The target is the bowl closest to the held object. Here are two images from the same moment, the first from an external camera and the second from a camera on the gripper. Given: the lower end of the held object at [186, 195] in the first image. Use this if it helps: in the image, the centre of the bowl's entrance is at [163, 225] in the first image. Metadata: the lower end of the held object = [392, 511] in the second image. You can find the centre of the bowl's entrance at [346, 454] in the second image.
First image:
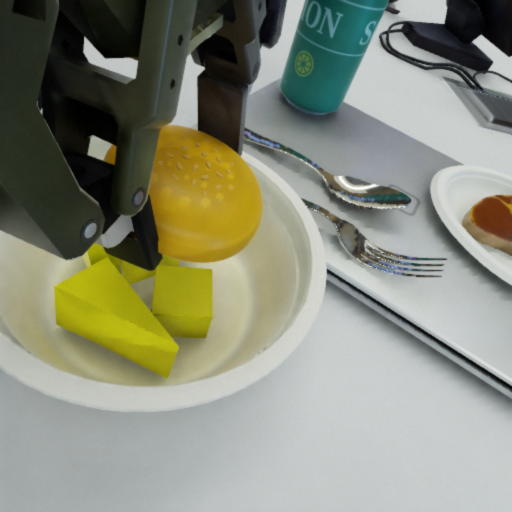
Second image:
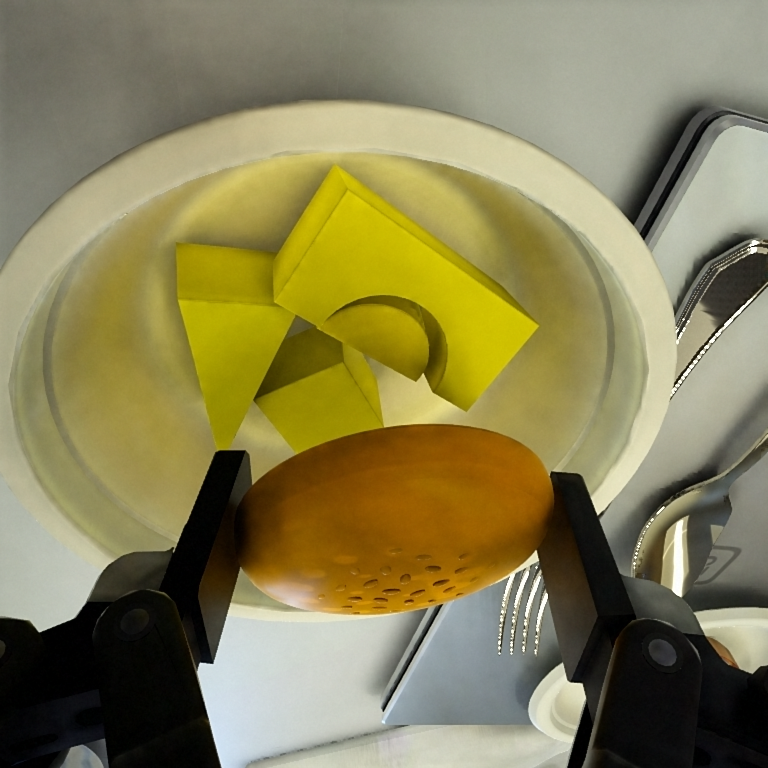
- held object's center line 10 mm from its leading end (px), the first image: [193, 179]
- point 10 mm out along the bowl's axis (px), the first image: [164, 209]
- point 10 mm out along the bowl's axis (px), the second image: [348, 486]
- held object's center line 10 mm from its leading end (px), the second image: [398, 553]
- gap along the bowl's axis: 13.5 mm
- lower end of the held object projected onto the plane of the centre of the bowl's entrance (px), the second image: [385, 466]
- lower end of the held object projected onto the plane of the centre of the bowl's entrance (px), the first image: [183, 217]
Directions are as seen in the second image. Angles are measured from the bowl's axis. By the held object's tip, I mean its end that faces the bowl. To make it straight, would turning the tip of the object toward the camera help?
No
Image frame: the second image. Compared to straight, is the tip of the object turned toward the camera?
Yes
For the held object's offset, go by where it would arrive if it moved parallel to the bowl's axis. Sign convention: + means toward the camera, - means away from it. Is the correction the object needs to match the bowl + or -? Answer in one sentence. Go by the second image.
The correction is +.
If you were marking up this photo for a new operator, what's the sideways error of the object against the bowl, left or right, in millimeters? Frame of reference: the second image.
Right, 9.1 mm
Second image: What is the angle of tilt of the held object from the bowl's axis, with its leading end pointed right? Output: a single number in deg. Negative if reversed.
-1.4
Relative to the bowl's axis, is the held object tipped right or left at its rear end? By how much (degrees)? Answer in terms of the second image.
1.4 degrees right
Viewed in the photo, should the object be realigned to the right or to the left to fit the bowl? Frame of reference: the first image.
Left
